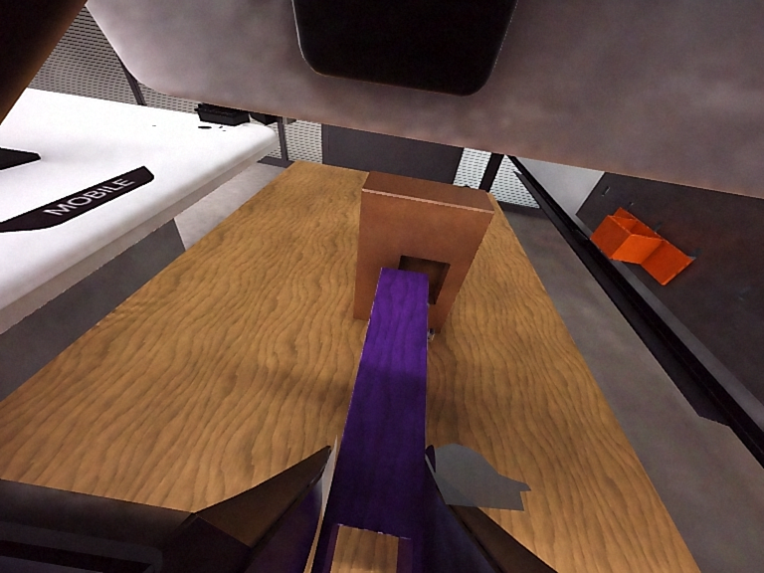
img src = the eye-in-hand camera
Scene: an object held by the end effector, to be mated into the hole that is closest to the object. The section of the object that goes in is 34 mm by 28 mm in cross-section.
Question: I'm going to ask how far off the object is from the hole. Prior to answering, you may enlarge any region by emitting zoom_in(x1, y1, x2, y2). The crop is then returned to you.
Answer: zoom_in(220, 140, 620, 540)
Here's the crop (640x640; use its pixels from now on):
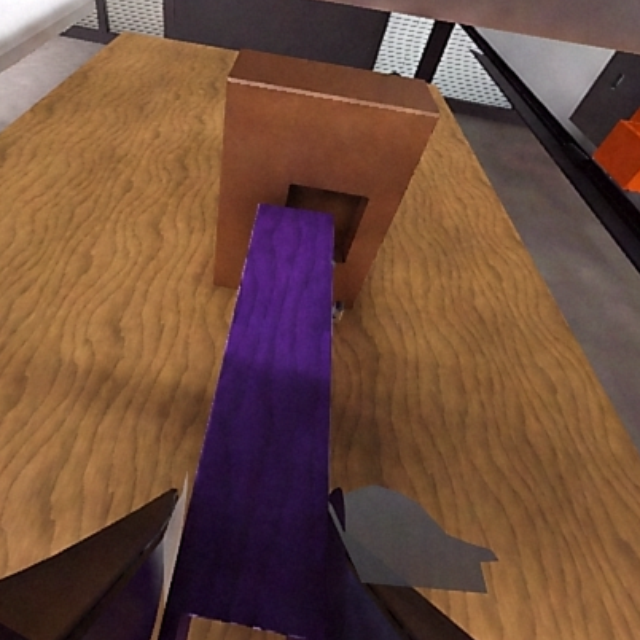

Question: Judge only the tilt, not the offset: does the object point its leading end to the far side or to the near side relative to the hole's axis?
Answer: near side

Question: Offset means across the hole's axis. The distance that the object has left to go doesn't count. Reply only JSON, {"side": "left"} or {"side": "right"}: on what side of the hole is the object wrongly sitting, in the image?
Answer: {"side": "left"}

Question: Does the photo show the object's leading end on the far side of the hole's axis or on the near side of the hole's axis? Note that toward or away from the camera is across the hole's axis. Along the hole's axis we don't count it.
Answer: far side

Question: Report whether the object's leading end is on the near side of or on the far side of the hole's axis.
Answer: far side

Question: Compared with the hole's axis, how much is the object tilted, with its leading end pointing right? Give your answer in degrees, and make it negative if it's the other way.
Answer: 1

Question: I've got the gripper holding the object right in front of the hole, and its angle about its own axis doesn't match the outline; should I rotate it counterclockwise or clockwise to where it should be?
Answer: Rotate it 3° clockwise.

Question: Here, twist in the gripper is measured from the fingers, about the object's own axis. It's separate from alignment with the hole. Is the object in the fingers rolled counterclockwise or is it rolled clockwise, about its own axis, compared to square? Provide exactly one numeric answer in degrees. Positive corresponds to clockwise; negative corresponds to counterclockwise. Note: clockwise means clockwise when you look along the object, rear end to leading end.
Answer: -3
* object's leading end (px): (290, 239)
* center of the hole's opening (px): (319, 226)
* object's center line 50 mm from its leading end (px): (276, 352)
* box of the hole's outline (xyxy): [275, 183, 369, 264]
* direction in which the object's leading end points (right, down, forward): [0.14, -0.68, 0.72]
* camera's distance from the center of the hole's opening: 16.2 cm
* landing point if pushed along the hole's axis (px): (291, 232)
